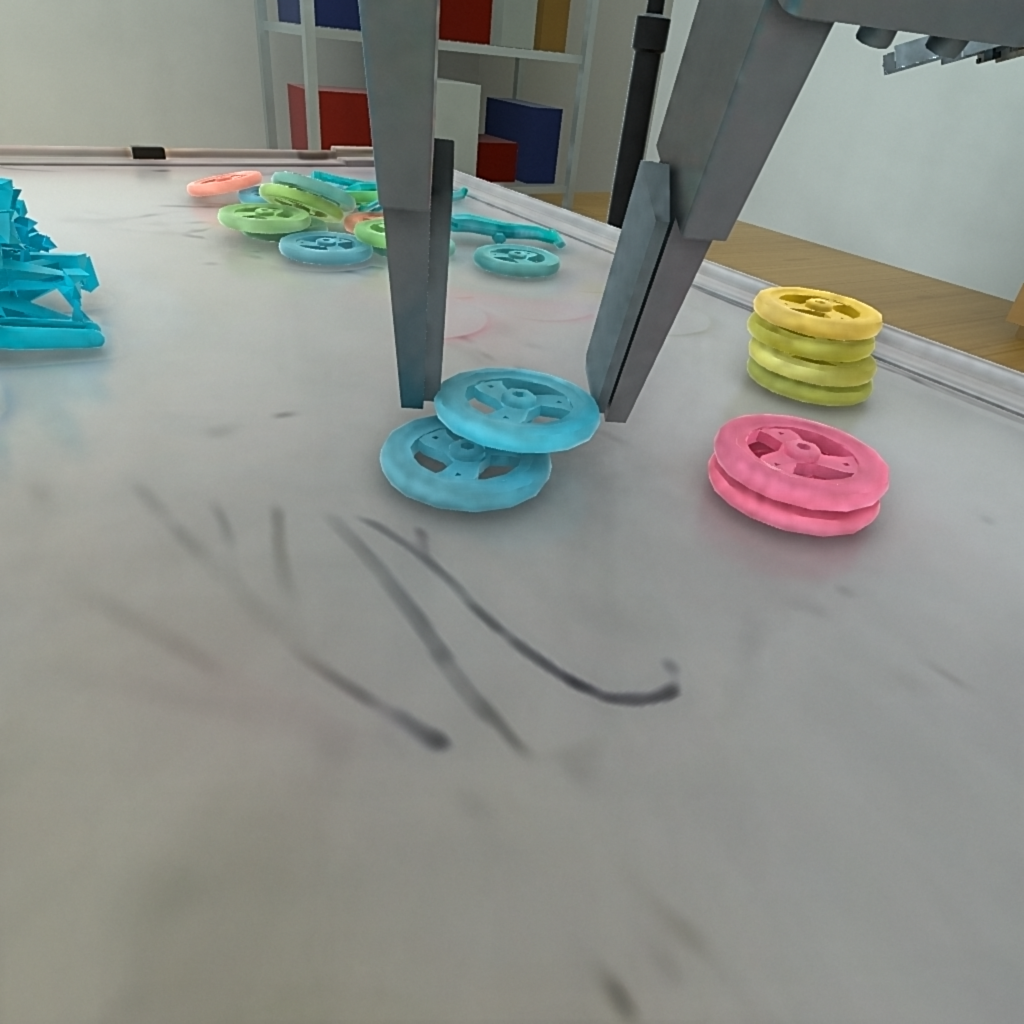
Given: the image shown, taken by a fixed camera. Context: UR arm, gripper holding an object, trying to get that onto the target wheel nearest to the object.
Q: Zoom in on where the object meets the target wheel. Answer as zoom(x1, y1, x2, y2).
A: zoom(300, 200, 710, 610)
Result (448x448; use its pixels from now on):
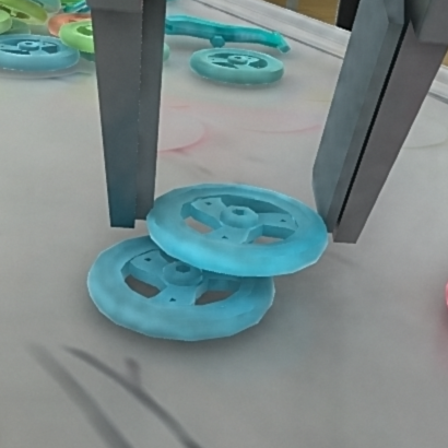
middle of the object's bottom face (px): [236, 239]
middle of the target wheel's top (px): [183, 268]
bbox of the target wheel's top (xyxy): [90, 229, 273, 316]
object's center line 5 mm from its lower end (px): [239, 212]
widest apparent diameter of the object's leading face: 176 px
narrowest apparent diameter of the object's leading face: 75 px
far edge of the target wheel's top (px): [189, 229]
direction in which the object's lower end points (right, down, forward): [-0.11, 0.84, 0.53]
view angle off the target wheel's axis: 62 degrees
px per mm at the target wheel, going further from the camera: 2.9
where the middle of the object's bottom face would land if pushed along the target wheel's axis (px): [234, 250]
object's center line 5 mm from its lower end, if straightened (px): [238, 212]

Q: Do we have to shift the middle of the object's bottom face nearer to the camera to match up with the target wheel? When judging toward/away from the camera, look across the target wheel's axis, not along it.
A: yes

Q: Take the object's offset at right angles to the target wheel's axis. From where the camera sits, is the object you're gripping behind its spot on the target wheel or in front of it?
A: Behind

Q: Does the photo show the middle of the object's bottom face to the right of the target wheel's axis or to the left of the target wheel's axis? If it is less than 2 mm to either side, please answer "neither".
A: right

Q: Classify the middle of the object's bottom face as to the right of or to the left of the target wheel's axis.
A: right
